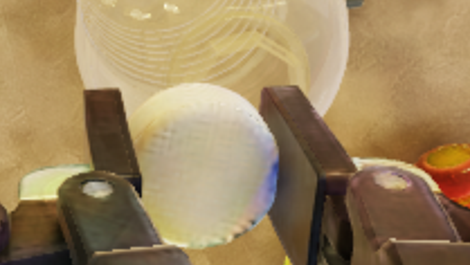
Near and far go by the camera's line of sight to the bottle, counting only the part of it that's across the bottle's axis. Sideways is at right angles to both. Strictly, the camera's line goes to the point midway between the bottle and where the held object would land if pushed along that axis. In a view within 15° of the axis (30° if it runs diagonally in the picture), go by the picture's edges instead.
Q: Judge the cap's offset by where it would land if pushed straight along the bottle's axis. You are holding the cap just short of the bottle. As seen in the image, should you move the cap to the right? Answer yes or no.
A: Yes

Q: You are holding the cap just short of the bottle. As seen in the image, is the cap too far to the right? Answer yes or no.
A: No

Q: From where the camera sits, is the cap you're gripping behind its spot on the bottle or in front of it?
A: Behind

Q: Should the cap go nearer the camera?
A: Yes

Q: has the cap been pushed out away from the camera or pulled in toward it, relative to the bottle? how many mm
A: pushed out away from the camera, 1.3 mm
